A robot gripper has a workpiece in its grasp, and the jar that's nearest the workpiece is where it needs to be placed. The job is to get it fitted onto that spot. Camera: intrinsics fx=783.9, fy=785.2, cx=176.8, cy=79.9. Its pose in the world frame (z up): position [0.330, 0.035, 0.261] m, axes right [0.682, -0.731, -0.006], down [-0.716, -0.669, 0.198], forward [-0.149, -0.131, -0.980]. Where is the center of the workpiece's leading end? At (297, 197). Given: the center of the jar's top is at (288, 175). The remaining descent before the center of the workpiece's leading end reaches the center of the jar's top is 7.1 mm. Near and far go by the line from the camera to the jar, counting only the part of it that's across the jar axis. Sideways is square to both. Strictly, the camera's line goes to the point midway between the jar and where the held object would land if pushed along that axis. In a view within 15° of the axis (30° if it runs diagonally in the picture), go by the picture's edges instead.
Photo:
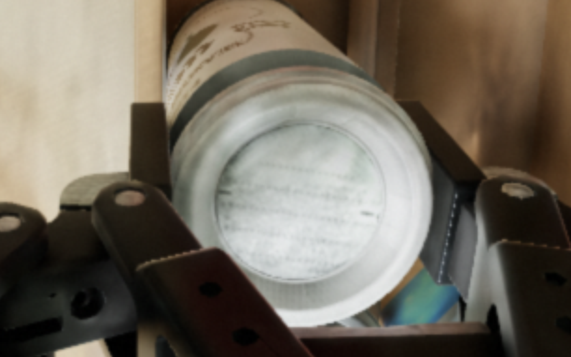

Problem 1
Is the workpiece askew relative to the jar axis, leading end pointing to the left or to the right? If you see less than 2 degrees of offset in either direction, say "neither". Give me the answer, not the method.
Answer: neither

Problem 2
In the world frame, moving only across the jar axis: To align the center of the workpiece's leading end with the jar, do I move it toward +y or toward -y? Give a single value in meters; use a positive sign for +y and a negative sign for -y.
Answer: 0.0019

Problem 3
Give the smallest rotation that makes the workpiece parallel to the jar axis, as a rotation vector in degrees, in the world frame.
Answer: [-4, 1, 0]

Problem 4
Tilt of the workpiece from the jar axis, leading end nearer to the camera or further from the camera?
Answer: Nearer

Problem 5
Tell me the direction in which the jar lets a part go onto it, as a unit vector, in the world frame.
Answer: [0.00, 0.00, -1.00]

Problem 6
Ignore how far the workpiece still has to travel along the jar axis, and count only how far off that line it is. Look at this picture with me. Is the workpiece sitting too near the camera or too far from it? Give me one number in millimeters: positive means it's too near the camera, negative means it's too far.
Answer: -2.1 mm

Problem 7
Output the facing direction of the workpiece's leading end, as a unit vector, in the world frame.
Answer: [0.02, 0.07, -1.00]

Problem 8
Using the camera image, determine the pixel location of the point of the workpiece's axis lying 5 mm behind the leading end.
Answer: (302, 209)

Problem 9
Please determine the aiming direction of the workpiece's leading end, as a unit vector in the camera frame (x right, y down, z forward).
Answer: [-0.03, -0.26, 0.96]

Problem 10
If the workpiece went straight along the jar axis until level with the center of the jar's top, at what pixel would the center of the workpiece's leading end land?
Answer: (292, 185)

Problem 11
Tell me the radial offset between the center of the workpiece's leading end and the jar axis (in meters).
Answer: 0.0021 m
